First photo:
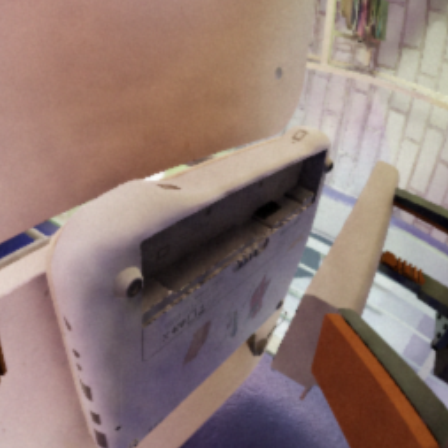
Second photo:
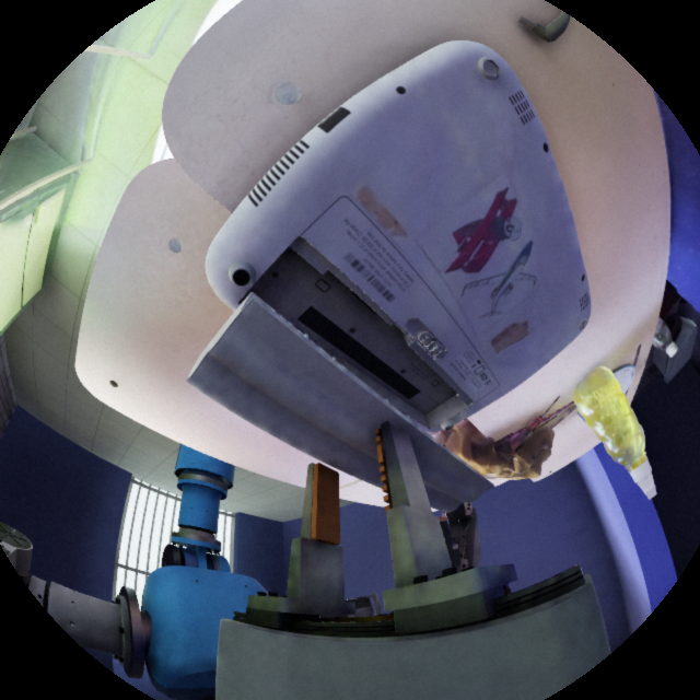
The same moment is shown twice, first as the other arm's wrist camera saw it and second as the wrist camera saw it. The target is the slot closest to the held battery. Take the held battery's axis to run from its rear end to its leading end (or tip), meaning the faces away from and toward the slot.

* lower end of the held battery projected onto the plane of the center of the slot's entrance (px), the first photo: (269, 192)
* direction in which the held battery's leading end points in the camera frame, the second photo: [-0.07, -0.57, 0.82]
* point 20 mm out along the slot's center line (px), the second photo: (396, 389)
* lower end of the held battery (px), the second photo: (383, 438)
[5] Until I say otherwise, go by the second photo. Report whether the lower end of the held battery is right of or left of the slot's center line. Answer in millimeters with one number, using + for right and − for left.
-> -14
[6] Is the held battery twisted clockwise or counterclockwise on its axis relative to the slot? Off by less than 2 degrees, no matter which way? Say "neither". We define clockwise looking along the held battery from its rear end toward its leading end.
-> neither
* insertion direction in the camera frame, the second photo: [-0.11, -0.67, 0.73]
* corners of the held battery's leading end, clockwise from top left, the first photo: (377, 159), (361, 202), (268, 366), (304, 291)
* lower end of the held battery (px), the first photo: (346, 227)
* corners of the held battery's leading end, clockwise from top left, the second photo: (252, 290), (478, 471), (436, 493), (200, 355)
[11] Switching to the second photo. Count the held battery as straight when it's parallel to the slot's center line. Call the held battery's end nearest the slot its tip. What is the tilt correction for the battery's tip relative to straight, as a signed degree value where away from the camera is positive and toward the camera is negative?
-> -7.7°
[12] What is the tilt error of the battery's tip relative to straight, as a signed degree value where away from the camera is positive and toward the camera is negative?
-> +7.7°
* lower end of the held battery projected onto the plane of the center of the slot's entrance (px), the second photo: (369, 371)
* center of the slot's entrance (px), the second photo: (389, 366)
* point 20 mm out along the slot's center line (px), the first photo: (288, 226)
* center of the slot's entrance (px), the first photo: (260, 212)
